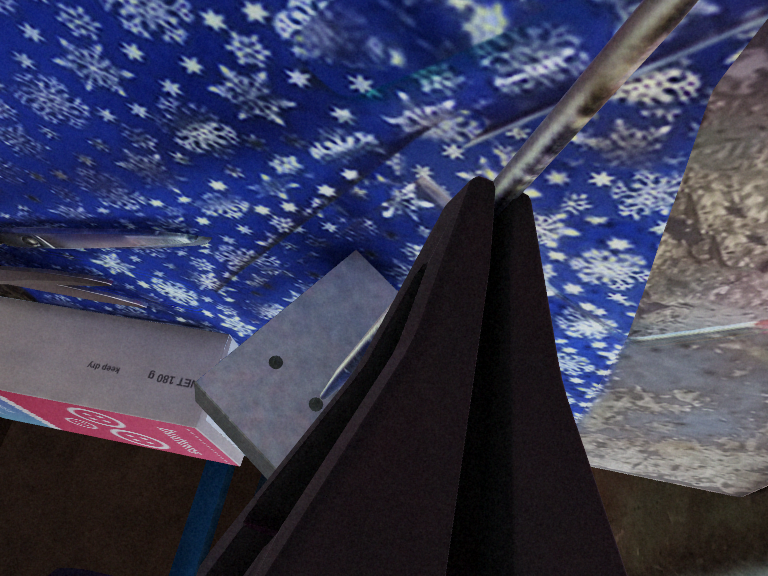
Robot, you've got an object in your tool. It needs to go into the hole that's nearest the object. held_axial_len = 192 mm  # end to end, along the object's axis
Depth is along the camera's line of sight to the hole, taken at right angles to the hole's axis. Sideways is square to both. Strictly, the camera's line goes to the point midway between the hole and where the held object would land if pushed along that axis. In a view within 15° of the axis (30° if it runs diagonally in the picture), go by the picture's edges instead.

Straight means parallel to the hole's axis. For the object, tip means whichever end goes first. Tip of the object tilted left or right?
Left

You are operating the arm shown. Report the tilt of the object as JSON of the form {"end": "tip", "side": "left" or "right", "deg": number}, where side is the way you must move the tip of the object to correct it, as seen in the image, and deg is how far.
{"end": "tip", "side": "right", "deg": 3}

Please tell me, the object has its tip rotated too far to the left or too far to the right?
Too far to the left.

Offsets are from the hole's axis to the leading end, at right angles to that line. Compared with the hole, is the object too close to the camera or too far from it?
Too close
